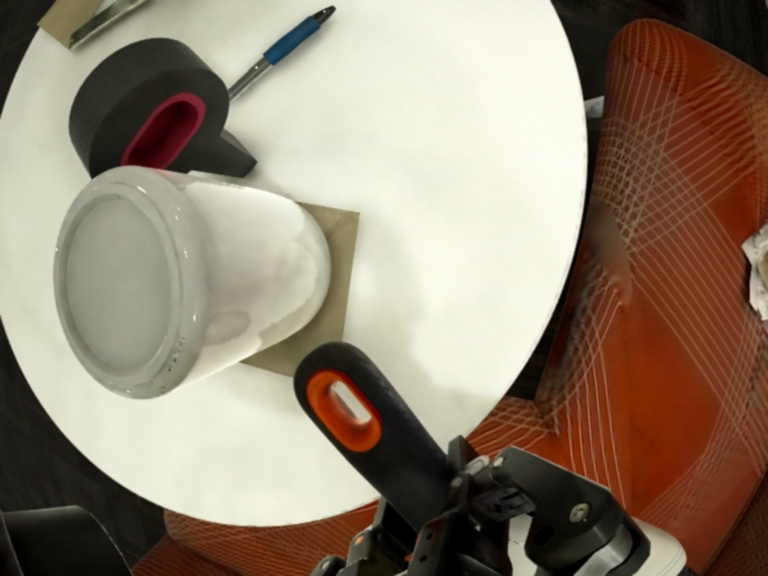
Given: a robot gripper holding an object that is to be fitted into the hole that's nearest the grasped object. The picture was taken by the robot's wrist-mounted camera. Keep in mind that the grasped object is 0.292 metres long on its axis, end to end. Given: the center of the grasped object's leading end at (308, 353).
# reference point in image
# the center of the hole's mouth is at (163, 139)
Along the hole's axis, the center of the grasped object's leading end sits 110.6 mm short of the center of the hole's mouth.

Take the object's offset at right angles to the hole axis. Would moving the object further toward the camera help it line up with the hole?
Yes
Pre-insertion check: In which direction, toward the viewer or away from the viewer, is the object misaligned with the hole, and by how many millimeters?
Away from the viewer, 31.0 mm
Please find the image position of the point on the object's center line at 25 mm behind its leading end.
(347, 395)
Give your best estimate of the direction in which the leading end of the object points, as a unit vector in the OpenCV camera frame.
[-0.67, -0.74, 0.04]
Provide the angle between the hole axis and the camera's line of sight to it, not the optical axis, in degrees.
50
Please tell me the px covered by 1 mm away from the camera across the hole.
1.4
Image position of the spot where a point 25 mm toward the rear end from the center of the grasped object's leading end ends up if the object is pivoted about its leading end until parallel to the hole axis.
(347, 395)
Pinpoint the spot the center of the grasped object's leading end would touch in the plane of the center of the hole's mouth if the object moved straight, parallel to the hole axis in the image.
(168, 183)
